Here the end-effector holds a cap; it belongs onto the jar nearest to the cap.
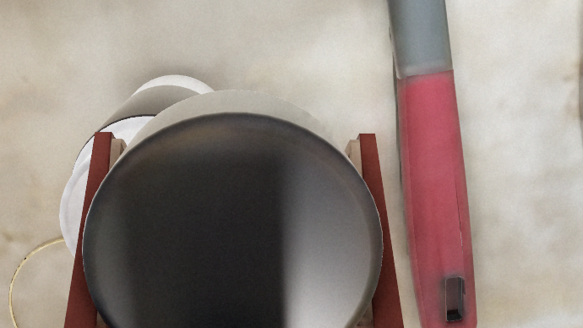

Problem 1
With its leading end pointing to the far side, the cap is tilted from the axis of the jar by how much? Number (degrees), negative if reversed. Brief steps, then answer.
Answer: If it were straight, the cap would be seen about 22° from end-on
It's seen about 23° from end-on
Its tail end leans 23 - 22 = 1° to the far side, so its leading end points to the near side
Final answer: -1
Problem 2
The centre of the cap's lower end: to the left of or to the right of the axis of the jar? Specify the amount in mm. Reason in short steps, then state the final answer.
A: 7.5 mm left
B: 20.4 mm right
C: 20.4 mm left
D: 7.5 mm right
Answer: Leading end at (236, 211), jar at (141, 221)
Gap along the axis ≈ 29.4 mm
Pushed straight on, it lands at (236, 168)
Its miss has a component of 79.8 px right
Scale that way ≈ 3.91 px/mm
Offset = 79.8 / 3.91 = 20.4 mm
Final answer: B
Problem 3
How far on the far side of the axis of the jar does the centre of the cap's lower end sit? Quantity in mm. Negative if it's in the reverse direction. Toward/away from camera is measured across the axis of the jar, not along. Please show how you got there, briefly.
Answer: Leading end at (236, 211), jar at (141, 221)
Gap along the axis ≈ 29.4 mm
Pushed straight on, it lands at (236, 168)
Its miss has a component of 73.3 px to the near side
Scale that way ≈ 3.62 px/mm
Offset = 73.3 / 3.62 = 20.2 mm
Final answer: -20.2
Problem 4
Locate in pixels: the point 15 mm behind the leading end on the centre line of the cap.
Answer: (236, 244)
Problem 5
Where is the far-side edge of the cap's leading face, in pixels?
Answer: (207, 315)
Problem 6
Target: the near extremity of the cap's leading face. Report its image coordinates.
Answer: (268, 93)
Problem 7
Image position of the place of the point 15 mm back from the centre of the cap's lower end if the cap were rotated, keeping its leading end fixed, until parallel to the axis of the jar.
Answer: (236, 243)
